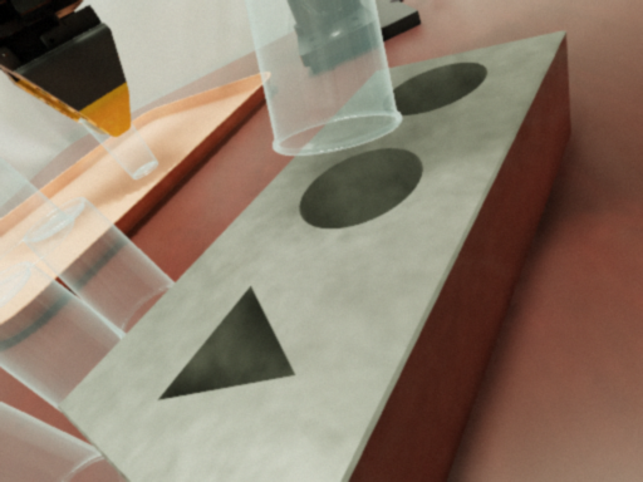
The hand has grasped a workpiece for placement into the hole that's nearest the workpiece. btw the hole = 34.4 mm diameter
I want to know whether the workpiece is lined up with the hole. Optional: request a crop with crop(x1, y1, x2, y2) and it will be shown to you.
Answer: crop(210, 0, 550, 340)
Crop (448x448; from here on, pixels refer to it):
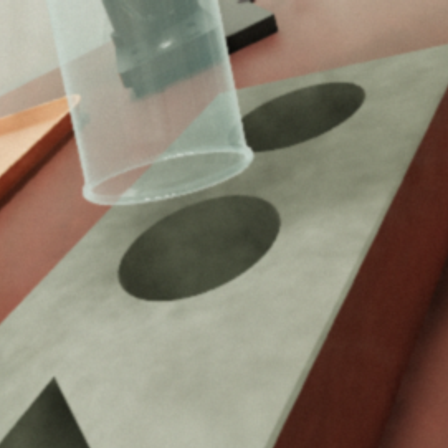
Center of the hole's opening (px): [195, 243]
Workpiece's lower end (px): [167, 176]
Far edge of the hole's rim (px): [180, 209]
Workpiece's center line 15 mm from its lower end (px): [149, 90]
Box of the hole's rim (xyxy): [117, 195, 280, 301]
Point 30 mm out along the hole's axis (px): [134, 102]
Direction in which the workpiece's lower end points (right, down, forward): [0.22, 0.86, 0.45]
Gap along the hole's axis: 15.5 mm
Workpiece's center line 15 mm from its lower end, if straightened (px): [134, 98]
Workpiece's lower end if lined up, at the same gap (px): [166, 176]
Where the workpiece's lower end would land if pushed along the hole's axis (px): [195, 243]
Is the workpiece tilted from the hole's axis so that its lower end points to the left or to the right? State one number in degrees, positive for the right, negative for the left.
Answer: -11
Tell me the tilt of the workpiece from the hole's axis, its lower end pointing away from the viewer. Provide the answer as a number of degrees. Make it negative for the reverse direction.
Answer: -9
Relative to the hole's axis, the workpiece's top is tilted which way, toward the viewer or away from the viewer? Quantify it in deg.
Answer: 9° away
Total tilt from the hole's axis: 15°
